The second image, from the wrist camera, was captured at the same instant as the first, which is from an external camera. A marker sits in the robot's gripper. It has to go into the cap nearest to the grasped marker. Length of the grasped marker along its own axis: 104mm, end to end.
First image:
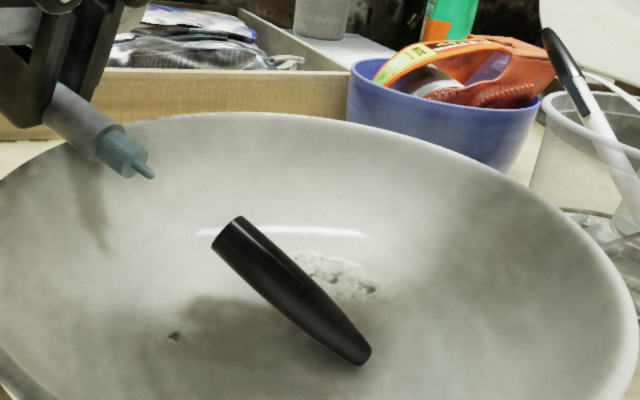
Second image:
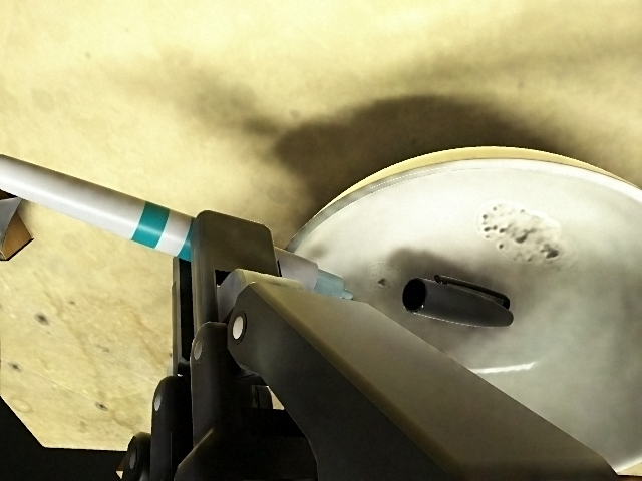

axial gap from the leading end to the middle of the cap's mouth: 0.0233 m
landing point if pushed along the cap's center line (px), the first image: [217, 235]
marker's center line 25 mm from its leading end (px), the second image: [283, 271]
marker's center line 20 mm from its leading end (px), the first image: [98, 137]
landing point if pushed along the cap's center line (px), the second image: [405, 308]
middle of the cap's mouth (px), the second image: [414, 294]
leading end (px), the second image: [352, 296]
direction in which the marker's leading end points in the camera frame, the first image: [0.81, 0.56, -0.16]
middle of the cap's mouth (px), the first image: [226, 231]
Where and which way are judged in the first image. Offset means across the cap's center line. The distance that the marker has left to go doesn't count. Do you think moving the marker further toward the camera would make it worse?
Yes
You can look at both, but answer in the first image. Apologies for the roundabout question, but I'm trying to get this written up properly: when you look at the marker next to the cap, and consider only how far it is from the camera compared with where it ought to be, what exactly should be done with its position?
Move it farther from the camera
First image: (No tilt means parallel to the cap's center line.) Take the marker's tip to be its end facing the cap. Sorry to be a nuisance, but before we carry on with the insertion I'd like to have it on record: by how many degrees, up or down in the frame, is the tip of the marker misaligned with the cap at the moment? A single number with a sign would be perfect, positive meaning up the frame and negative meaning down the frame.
+6°
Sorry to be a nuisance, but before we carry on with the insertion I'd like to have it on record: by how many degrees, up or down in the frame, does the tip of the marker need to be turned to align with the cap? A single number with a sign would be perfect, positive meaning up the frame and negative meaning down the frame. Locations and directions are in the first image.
-6°
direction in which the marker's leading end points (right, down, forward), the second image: [0.85, 0.33, 0.41]
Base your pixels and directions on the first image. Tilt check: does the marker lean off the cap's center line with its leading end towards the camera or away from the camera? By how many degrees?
5° towards
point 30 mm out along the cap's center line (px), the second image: [343, 276]
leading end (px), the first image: [153, 177]
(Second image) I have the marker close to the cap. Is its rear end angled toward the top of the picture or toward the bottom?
Top
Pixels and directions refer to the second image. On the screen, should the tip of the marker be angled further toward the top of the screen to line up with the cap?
Yes
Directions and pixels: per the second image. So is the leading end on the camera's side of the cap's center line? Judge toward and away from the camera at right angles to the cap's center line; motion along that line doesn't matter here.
no
